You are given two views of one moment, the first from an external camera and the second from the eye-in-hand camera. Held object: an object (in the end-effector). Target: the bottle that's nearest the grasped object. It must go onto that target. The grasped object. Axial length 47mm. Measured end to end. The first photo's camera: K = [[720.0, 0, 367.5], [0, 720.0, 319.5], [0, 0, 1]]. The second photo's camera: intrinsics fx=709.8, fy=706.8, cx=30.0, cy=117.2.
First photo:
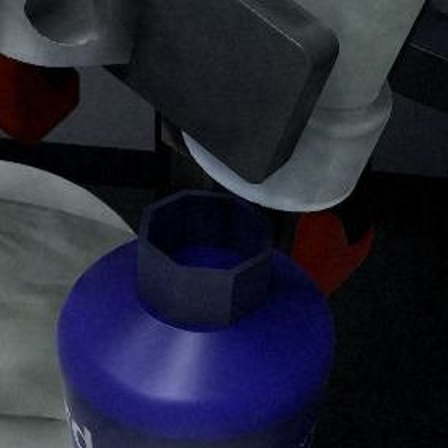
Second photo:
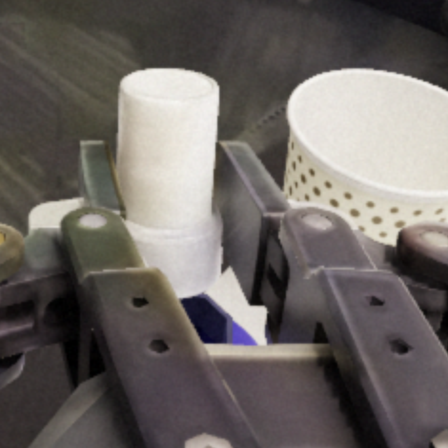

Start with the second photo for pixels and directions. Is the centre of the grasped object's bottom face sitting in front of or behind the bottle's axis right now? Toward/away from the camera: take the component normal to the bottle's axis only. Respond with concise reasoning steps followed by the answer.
The second photo: lower end at [159, 263], bottle at [187, 325]
The first photo: lower end at [273, 144], bottle at [207, 230]
Let g be the gap along the axis, d the offset away from the second photo's camera, and s the offset to the right in the second photo
s ≈ -8.7 mm
In the second photo it looks 12.7 mm out along the axis: 0.62 g + 0.78 d + 0.03 s = 12.7
In the first photo it looks 14.1 mm out along the axis: 0.78 g - 0.47 d - 0.41 s = 14.1
Solving: g = 15.9 mm, d = 4.0 mm
Final answer: behind
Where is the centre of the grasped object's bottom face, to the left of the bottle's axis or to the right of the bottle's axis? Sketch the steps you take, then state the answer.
Lower end at [159, 263], bottle at [187, 325]
Gap along the axis ≈ 15.9 mm
Pushed straight on, it lands at [154, 305]
Its miss has a component of 35.5 px to the left
Scale that way ≈ 4.06 px/mm
Offset = 35.5 / 4.06 = 8.7 mm
Final answer: left
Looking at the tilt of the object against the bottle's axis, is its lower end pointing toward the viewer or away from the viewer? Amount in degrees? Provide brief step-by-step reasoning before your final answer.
If it were straight, the object would be seen about 42° from end-on
It's seen about 56° from end-on
Its back end leans 56 - 42 = 14° away from the viewer, so its lower end points toward the viewer
Final answer: 14 degrees toward
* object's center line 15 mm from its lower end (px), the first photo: [305, 66]
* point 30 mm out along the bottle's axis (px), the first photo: [217, 60]
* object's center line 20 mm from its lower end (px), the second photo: [163, 191]
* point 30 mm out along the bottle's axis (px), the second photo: [201, 241]
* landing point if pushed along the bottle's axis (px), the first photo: [263, 224]
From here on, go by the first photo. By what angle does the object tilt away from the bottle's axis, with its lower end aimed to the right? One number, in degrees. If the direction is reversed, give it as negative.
-12
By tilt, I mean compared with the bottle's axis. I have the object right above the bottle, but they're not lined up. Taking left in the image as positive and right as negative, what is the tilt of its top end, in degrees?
-12°
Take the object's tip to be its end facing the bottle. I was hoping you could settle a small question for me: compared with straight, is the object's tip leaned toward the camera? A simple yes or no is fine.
No
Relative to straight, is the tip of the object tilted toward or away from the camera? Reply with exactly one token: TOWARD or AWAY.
AWAY
